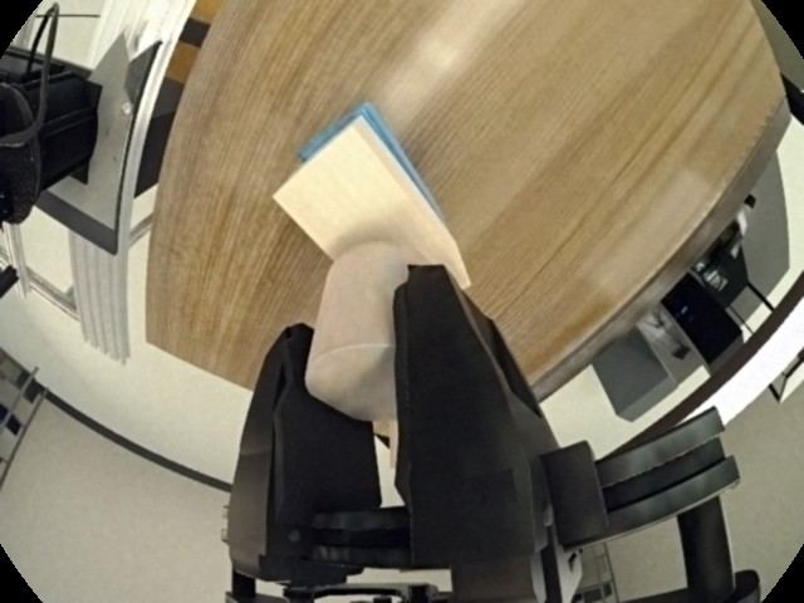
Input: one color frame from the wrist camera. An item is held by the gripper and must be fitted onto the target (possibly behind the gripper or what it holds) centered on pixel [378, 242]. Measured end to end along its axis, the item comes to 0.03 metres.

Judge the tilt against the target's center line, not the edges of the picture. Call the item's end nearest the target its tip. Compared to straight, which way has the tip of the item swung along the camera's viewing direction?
Toward the camera
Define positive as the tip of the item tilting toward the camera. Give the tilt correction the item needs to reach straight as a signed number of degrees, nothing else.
-5.5
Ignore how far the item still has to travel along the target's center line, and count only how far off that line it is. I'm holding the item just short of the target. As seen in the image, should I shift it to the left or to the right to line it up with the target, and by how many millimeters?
To the left, 1.9 mm
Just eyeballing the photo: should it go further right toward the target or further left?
It should go further left.
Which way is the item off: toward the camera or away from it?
Away from the camera, 5.0 mm.
